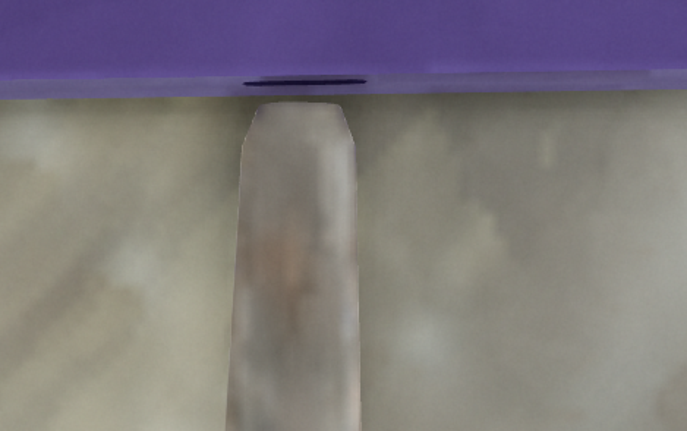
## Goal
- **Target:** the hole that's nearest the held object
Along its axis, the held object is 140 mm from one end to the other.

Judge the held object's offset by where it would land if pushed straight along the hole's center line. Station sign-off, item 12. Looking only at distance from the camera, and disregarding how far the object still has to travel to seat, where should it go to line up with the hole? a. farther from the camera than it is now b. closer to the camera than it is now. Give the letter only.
a
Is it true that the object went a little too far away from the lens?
No
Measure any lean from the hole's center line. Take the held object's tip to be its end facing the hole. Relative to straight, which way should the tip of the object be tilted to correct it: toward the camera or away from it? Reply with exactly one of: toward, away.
toward
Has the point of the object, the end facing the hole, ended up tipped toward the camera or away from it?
Away from it
